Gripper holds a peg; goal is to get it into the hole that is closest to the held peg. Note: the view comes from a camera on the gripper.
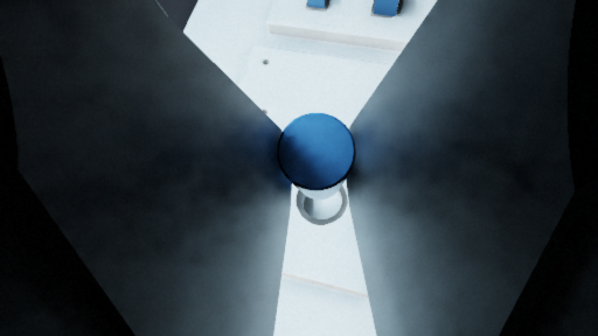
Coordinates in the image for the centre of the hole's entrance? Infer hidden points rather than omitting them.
[321, 199]

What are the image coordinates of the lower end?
[319, 175]

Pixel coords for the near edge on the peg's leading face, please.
[321, 199]

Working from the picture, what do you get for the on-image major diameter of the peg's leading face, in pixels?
48 px

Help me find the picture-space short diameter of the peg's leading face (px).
47 px

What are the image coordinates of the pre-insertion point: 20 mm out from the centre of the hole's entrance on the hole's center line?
[319, 182]

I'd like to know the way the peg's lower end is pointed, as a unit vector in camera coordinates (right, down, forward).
[0.07, 0.12, 0.99]

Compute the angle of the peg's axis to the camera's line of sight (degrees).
6 degrees

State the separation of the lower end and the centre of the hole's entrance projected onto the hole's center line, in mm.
37.7 mm

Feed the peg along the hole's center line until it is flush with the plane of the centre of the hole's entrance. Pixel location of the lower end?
[323, 210]

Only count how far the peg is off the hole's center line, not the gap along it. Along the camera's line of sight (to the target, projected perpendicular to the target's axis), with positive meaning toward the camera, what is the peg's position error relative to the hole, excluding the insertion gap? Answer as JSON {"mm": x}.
{"mm": 4.6}

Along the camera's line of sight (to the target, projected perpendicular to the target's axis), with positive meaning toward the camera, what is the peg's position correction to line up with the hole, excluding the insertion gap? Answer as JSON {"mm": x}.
{"mm": -4.6}

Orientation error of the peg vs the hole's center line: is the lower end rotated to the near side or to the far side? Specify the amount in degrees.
Far side, 17 degrees
